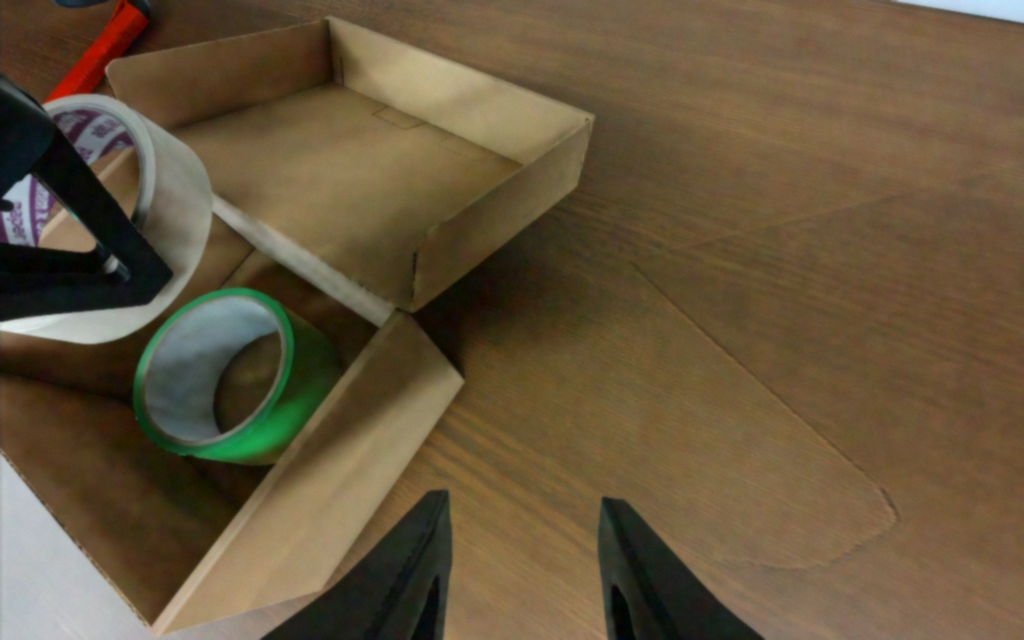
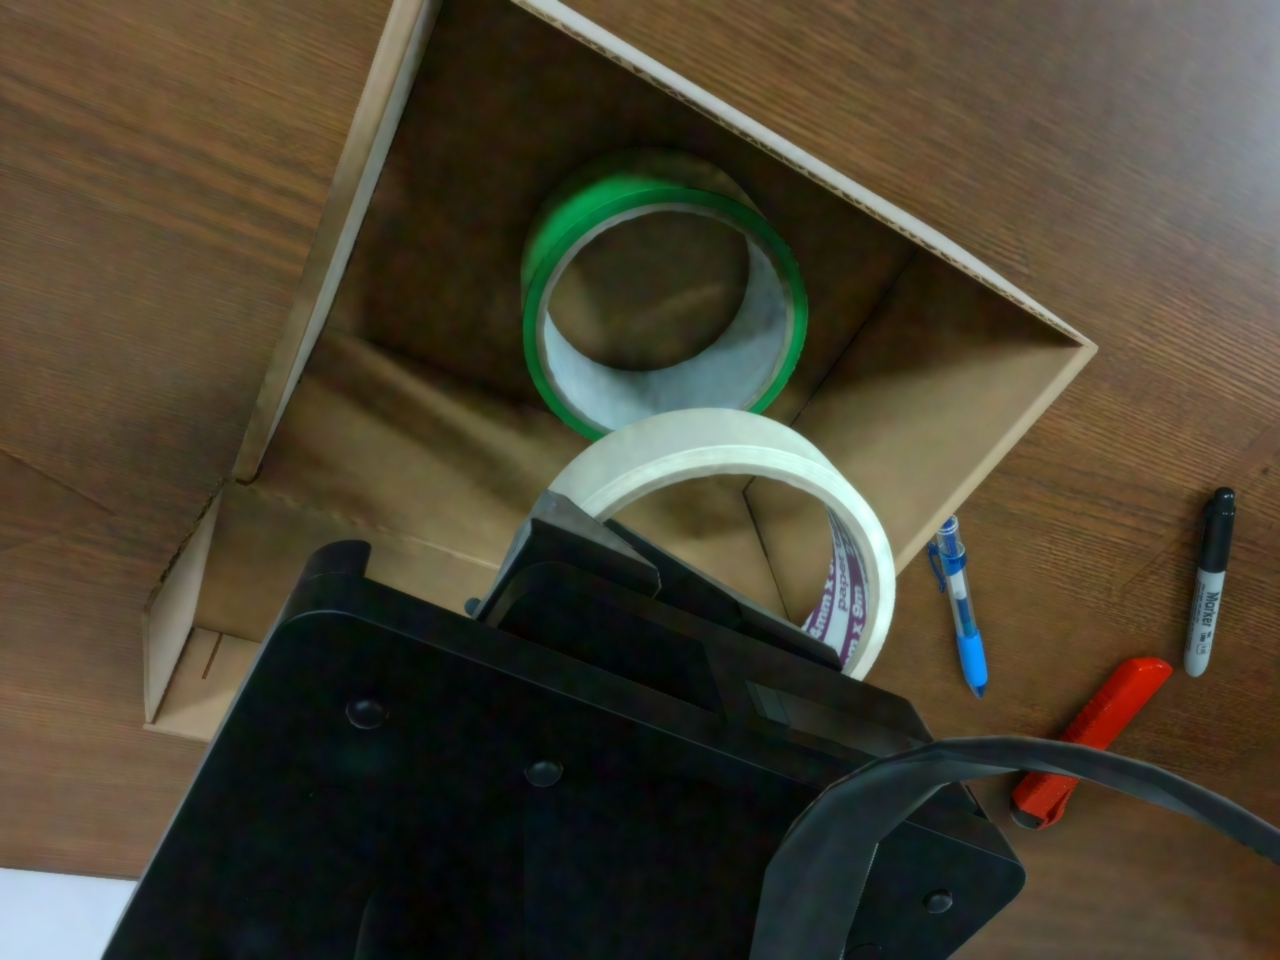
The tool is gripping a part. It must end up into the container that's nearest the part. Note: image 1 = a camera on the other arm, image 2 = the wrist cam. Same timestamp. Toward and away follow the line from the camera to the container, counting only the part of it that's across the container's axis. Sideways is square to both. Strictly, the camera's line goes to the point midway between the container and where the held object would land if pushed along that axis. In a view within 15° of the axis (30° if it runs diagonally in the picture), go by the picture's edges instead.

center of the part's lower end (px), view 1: (115, 233)
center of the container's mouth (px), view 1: (141, 331)
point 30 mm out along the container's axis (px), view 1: (71, 302)
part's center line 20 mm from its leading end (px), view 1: (60, 211)
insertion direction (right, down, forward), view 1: [0.16, 0.38, 0.91]
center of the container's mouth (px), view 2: (675, 413)
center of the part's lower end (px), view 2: (691, 569)
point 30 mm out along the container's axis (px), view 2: (696, 477)
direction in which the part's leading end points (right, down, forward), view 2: [-0.15, -0.42, 0.90]
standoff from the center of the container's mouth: 25.1 mm
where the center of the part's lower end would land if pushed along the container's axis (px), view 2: (675, 512)
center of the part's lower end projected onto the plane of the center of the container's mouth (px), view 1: (166, 263)
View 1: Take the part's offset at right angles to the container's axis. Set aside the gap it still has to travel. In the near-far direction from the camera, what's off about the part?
It's too far from the camera.
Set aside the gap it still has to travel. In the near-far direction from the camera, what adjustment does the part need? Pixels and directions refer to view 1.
Move it nearer the camera.
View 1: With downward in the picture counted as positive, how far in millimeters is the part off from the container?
-30.1 mm
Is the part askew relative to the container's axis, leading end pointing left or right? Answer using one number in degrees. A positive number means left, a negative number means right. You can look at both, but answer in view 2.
4
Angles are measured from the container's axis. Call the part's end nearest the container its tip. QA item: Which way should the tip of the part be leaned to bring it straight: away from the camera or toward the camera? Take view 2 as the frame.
The tip should be leaned 9° toward the camera.
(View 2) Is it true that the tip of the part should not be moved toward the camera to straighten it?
No
